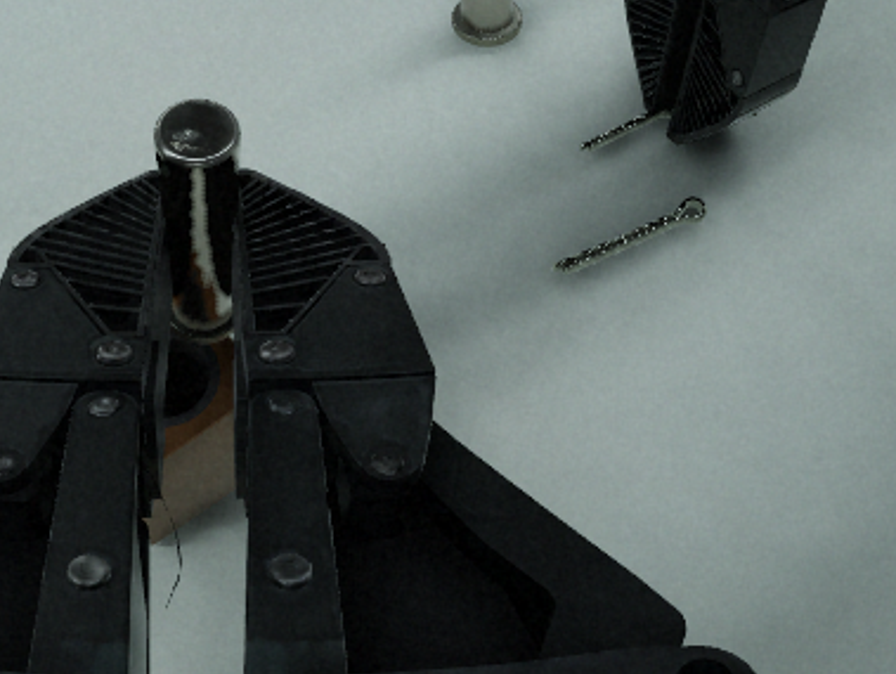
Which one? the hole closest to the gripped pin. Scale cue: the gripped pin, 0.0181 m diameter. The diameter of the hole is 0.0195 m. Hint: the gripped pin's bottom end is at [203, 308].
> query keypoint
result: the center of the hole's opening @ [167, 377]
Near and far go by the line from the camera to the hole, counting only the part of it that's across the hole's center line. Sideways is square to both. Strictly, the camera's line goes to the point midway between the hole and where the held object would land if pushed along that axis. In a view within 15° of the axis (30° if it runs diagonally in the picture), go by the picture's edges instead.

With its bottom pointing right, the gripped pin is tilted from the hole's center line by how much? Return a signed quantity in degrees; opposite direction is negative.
-10
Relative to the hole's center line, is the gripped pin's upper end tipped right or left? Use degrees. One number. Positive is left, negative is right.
-10
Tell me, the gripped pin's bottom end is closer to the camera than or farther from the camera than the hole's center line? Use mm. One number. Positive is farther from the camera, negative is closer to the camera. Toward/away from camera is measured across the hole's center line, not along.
+6.5
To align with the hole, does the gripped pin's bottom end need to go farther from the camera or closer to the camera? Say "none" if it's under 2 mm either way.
closer
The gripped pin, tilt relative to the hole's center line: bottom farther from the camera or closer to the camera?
farther
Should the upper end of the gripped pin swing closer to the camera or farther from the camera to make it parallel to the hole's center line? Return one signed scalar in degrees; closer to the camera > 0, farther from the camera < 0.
-9
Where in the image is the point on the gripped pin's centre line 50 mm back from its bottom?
[198, 179]
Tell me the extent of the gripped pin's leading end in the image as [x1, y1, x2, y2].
[163, 273, 244, 345]
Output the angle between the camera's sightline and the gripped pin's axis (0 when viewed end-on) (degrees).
26°
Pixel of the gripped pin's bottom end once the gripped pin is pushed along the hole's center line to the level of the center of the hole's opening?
[210, 322]
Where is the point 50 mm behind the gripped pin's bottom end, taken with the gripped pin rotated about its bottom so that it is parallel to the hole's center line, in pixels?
[130, 173]
